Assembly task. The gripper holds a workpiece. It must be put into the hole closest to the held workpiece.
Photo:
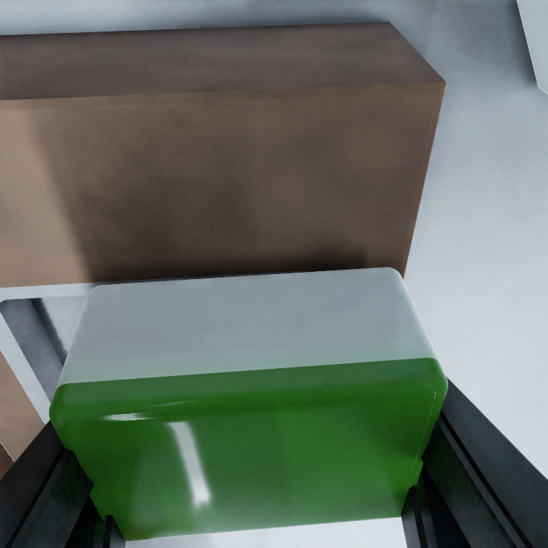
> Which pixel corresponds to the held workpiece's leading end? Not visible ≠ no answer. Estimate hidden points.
(251, 346)
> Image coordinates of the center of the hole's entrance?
(162, 359)
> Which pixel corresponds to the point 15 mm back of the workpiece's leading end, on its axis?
(254, 413)
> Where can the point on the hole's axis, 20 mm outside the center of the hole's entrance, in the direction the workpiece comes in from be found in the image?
(151, 448)
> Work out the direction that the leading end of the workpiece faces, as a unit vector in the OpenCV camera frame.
[-0.08, -0.62, 0.78]
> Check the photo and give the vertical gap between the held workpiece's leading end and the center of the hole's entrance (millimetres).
5.0
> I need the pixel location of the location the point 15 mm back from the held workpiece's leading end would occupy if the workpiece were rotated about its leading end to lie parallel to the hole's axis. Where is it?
(254, 415)
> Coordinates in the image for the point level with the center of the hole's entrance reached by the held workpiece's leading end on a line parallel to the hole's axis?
(250, 327)
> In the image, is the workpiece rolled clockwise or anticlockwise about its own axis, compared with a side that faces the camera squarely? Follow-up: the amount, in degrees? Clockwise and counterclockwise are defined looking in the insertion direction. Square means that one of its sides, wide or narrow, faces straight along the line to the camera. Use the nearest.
1° anticlockwise
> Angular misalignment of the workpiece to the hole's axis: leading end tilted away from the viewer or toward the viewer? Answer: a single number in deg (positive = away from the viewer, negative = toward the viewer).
3
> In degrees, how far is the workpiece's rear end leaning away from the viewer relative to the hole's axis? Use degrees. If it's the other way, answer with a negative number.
-3
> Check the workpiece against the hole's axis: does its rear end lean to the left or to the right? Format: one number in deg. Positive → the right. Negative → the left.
0
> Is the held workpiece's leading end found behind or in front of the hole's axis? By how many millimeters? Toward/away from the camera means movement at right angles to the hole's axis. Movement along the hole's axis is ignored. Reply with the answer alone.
10.7 mm in front
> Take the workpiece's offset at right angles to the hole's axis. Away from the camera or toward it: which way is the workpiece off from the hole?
toward
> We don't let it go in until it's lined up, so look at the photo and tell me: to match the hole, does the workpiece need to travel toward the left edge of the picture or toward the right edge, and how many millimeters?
Toward the left edge, 17.3 mm
